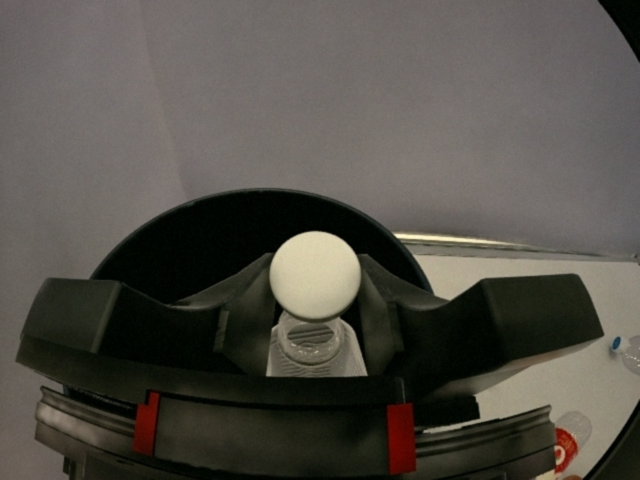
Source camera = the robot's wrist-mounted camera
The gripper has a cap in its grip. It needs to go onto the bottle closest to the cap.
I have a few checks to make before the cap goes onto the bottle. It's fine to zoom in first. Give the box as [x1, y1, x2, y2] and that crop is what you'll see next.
[230, 190, 410, 370]
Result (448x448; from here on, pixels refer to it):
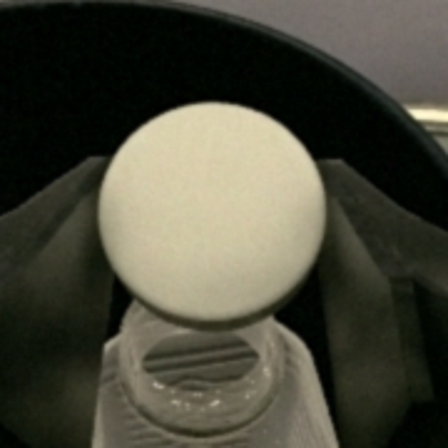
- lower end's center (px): [213, 225]
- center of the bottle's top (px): [198, 328]
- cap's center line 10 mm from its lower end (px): [211, 210]
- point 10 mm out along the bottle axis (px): [197, 305]
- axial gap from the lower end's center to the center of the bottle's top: 40.1 mm
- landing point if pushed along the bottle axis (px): [216, 335]
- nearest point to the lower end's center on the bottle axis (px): [191, 218]

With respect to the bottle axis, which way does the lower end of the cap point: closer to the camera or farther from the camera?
farther

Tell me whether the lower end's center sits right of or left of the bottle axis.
right
